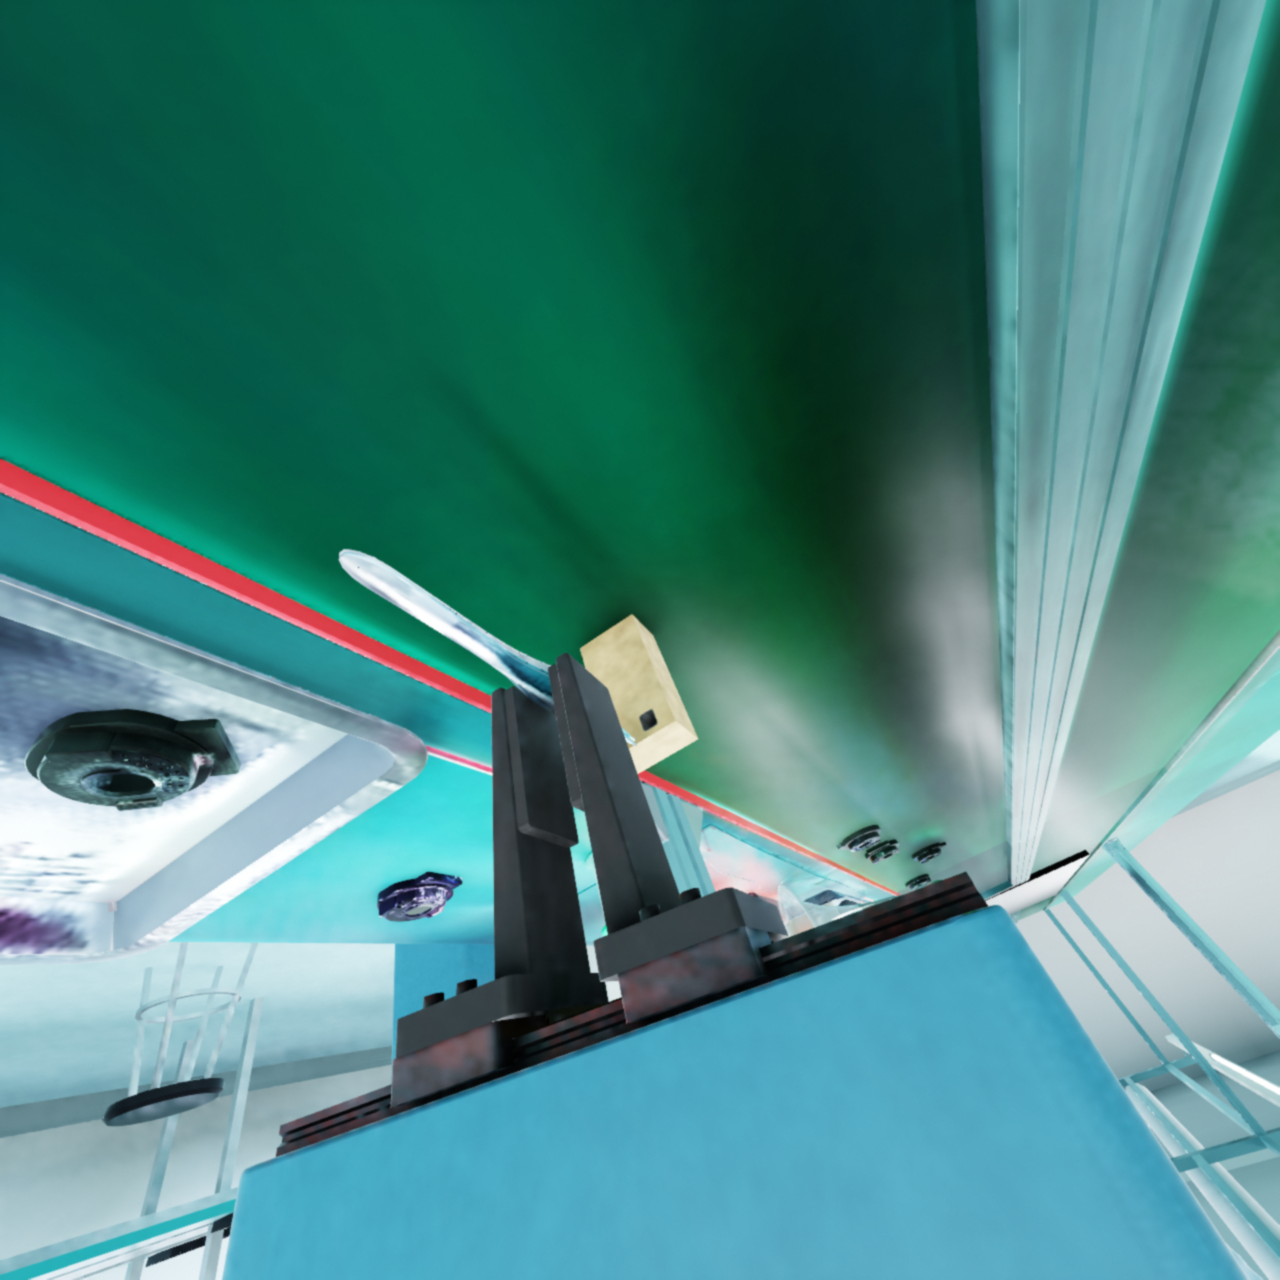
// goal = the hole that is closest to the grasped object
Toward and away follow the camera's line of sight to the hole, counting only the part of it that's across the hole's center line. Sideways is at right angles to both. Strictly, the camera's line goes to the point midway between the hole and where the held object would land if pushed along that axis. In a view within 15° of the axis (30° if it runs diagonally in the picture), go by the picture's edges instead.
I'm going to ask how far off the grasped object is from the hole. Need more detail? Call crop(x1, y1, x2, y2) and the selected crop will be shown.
crop(570, 690, 680, 800)
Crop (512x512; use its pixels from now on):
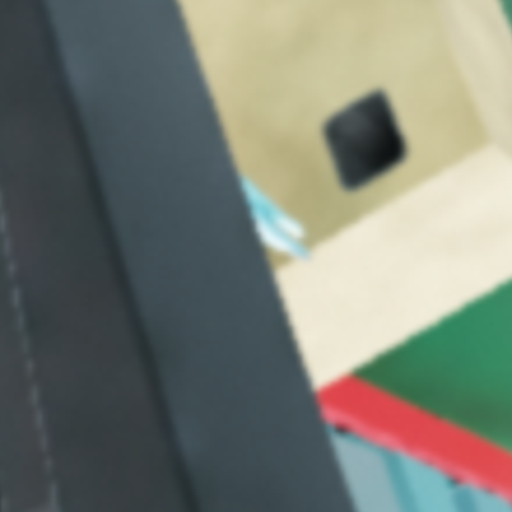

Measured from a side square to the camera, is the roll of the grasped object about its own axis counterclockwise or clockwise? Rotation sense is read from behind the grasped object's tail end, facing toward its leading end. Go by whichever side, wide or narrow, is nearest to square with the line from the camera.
clockwise

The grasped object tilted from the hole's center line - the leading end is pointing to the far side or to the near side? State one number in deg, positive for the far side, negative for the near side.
6
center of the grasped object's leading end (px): [304, 244]
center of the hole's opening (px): [364, 140]
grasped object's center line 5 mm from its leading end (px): [278, 227]
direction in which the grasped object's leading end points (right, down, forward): [0.42, 0.44, 0.80]
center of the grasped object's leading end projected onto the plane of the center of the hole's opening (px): [314, 250]
